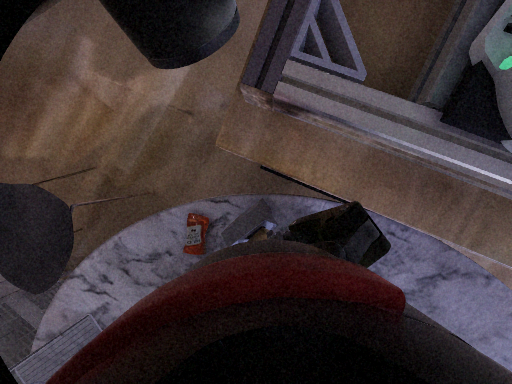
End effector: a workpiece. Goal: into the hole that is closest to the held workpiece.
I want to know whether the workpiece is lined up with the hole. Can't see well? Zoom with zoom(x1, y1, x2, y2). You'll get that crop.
zoom(190, 190, 290, 290)
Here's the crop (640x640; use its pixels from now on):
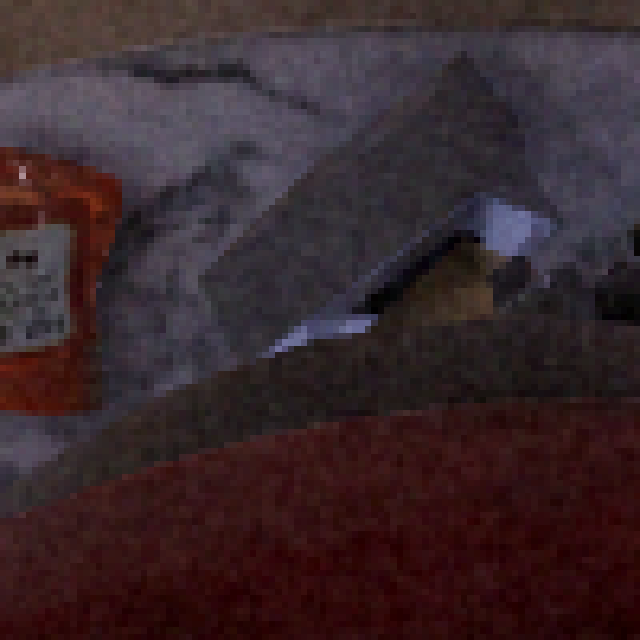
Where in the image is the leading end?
(436, 293)
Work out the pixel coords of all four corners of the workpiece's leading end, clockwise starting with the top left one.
(361, 331), (465, 235), (508, 256), (410, 347)
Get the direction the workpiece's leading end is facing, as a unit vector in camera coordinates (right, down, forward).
[-0.43, -0.59, 0.68]
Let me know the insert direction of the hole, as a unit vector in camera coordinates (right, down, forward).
[-0.50, -0.75, 0.43]
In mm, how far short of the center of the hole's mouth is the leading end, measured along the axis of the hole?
4.7 mm
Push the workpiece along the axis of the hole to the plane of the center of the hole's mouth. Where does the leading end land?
(423, 270)
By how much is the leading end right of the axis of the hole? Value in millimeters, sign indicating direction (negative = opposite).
1.6
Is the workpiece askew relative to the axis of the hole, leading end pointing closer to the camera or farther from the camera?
Farther
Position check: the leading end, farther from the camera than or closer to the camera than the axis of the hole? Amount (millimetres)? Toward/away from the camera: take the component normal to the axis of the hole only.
Unclear from this view: probably between 8.0 mm closer and 11.0 mm farther. A closer look or another angle would help.
